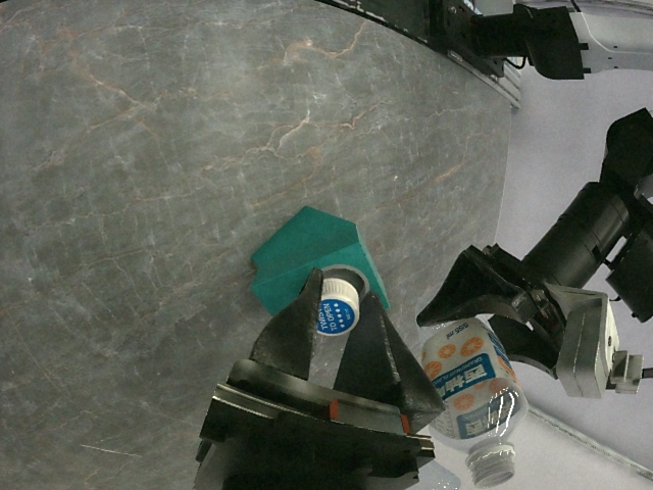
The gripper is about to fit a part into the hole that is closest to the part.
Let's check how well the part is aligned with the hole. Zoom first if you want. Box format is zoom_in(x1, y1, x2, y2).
zoom_in(230, 240, 370, 380)
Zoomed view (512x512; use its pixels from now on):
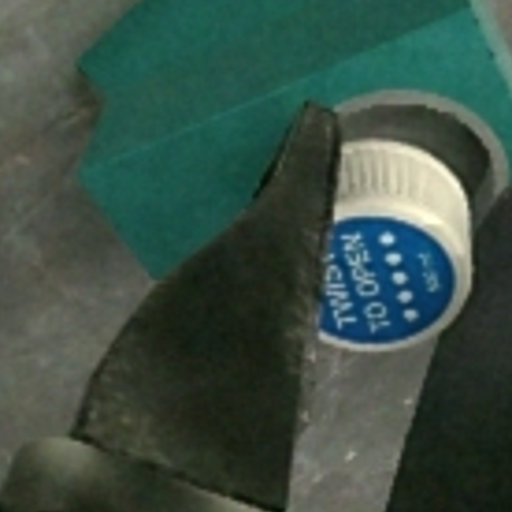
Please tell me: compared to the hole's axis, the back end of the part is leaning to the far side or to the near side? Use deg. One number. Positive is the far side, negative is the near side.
-1
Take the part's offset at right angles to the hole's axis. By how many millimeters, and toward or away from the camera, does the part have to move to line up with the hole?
2 mm away from the camera.
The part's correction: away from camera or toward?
Away from the camera.
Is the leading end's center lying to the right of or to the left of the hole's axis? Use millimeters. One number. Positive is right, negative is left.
-4
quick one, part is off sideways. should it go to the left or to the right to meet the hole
to the right
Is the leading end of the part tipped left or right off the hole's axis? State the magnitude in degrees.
1 degree right
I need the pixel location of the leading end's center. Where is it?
(372, 220)
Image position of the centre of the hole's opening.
(397, 187)
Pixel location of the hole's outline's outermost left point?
(299, 189)
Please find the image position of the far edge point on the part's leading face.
(374, 293)
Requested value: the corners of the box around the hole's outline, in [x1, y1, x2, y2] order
[299, 103, 494, 263]
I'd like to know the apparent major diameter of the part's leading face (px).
191
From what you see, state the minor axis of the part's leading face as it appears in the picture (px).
153
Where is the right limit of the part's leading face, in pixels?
(468, 218)
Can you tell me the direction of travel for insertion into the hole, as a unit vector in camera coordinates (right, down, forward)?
[0.02, -0.44, 0.90]
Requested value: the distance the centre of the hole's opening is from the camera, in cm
17.6 cm
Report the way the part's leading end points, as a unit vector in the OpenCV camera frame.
[0.03, -0.43, 0.90]
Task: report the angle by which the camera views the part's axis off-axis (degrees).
37
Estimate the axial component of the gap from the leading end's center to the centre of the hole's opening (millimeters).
12
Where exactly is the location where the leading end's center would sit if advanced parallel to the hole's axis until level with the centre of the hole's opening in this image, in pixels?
(372, 176)
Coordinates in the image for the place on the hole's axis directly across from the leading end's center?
(399, 232)
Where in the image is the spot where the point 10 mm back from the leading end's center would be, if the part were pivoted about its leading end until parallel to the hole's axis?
(372, 260)
